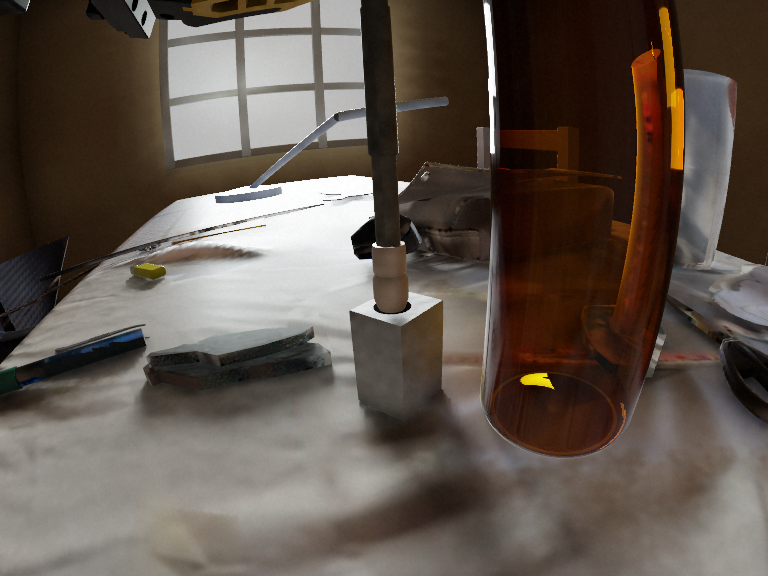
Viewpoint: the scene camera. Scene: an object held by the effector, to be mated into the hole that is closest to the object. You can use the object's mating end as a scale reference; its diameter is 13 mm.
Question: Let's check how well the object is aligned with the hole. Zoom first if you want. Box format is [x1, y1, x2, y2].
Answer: [270, 170, 490, 390]
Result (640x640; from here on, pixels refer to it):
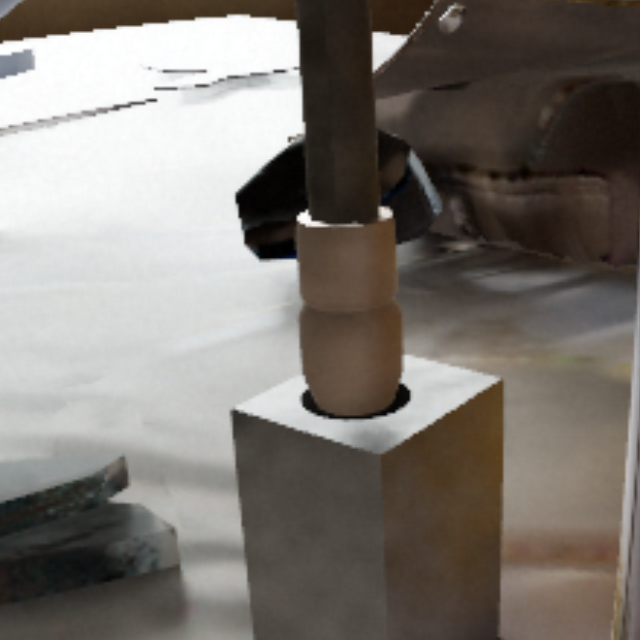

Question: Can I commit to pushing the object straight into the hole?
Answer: Not yet. Move the object 7 mm farther from the camera. Then push it straight in.
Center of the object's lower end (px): x=354, y=407
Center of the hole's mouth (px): x=355, y=396
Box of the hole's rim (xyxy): [300, 375, 411, 420]
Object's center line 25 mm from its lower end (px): x=345, y=220
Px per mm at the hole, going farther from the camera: 3.0
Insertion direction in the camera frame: [0.05, 0.93, 0.36]
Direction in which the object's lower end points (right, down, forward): [0.06, 0.93, 0.35]
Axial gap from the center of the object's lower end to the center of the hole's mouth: 2 mm
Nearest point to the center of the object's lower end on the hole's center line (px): x=355, y=385
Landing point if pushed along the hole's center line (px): x=355, y=419
